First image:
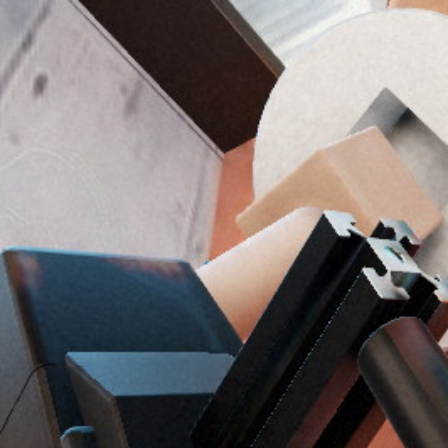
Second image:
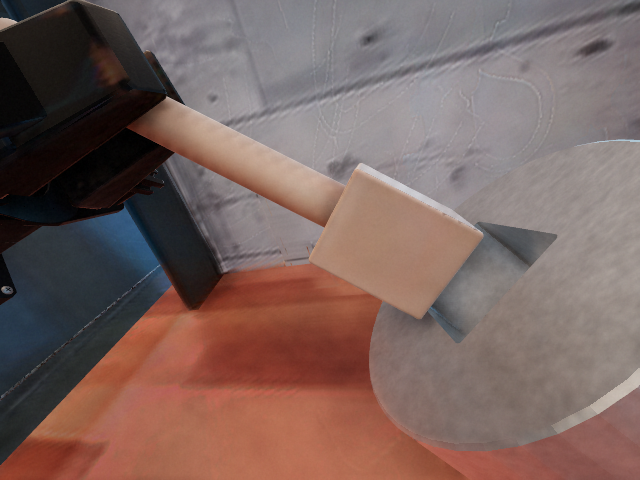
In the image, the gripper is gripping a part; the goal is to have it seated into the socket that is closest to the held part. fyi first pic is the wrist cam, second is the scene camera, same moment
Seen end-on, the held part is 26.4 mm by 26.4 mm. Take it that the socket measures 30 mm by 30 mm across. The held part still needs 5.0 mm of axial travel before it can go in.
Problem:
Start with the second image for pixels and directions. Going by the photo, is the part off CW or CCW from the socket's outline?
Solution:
It's off 13° CW.
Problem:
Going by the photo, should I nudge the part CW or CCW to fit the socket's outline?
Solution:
Nudge it 13° CCW.
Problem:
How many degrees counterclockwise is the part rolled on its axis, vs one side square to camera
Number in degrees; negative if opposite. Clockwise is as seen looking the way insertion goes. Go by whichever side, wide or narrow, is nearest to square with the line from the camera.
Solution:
-13
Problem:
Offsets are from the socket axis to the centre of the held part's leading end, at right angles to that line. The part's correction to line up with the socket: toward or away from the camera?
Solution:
Toward
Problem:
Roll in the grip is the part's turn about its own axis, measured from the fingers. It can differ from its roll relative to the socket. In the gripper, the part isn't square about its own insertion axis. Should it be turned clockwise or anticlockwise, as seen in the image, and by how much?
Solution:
anticlockwise, 18°
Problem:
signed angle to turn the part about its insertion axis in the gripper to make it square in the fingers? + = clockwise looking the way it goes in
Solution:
-18°
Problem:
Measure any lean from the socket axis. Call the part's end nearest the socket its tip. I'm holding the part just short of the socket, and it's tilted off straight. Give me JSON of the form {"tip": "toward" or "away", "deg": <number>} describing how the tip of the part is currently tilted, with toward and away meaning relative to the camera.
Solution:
{"tip": "toward", "deg": 3}
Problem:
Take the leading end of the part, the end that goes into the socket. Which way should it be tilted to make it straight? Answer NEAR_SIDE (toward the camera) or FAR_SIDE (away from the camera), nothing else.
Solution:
FAR_SIDE
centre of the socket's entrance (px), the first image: [390, 173]
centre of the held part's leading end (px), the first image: [370, 201]
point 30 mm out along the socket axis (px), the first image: [330, 176]
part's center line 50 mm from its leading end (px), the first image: [272, 265]
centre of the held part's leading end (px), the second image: [438, 260]
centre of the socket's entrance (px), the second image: [469, 272]
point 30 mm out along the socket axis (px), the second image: [379, 200]
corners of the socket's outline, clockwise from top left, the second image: [478, 221], [560, 234], [457, 345], [413, 295]
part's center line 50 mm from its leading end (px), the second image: [282, 179]
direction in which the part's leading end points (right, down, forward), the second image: [0.89, 0.46, -0.01]
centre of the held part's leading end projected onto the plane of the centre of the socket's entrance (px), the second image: [452, 271]
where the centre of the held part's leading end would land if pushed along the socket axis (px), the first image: [379, 200]
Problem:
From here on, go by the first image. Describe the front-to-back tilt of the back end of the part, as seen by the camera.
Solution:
Leaning toward the camera
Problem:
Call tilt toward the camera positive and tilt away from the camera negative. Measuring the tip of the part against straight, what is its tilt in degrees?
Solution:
-4°
